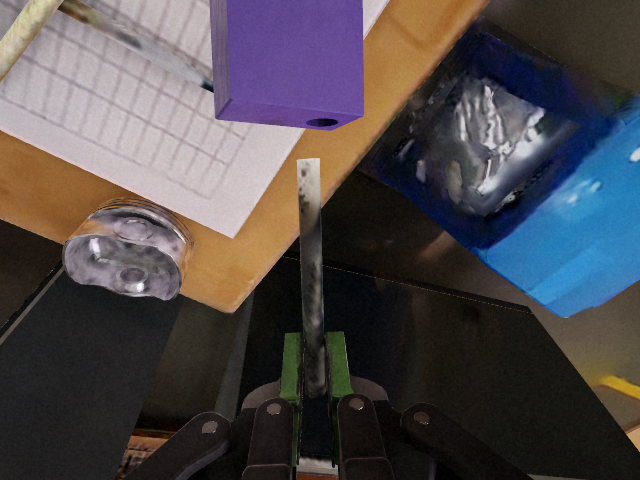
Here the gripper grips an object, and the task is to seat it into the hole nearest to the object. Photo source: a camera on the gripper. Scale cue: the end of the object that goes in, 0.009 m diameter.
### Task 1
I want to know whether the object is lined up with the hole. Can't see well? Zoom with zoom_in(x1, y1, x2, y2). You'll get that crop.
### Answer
zoom_in(230, 90, 400, 260)
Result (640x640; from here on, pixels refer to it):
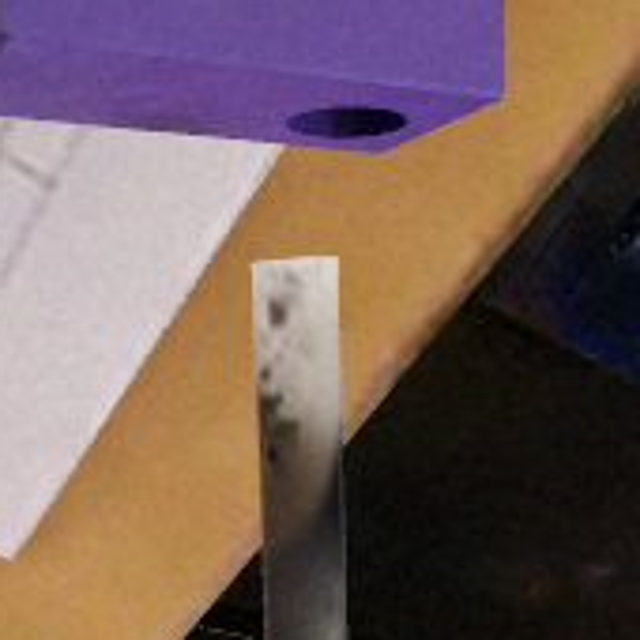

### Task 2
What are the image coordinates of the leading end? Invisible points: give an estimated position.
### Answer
[294, 258]

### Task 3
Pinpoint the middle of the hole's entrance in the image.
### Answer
[346, 123]

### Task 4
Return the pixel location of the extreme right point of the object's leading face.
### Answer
[337, 257]

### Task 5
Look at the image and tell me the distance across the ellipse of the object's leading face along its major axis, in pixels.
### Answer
86 px

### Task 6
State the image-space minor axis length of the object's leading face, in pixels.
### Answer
5 px

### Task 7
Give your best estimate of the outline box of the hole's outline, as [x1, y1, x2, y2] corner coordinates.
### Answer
[286, 106, 407, 137]

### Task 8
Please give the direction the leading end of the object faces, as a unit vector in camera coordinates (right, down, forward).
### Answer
[-0.03, -0.98, -0.17]

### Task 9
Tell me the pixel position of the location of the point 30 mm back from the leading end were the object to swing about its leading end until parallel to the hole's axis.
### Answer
[301, 547]

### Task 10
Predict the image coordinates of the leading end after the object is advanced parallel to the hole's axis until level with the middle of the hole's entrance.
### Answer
[290, 119]

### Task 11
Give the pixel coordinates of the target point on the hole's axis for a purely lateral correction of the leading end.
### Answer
[350, 260]

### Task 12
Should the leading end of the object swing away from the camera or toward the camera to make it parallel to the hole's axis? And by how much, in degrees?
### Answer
Away, 5 degrees

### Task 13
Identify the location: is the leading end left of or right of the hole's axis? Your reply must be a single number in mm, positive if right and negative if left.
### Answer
-5.8

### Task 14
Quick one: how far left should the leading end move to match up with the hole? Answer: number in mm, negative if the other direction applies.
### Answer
-5.8

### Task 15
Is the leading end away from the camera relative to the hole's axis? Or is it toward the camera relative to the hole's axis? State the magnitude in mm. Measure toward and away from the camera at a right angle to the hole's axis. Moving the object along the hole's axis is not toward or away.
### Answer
Toward, 2.1 mm

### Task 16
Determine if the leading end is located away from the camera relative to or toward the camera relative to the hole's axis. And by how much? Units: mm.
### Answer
Toward, 2.1 mm
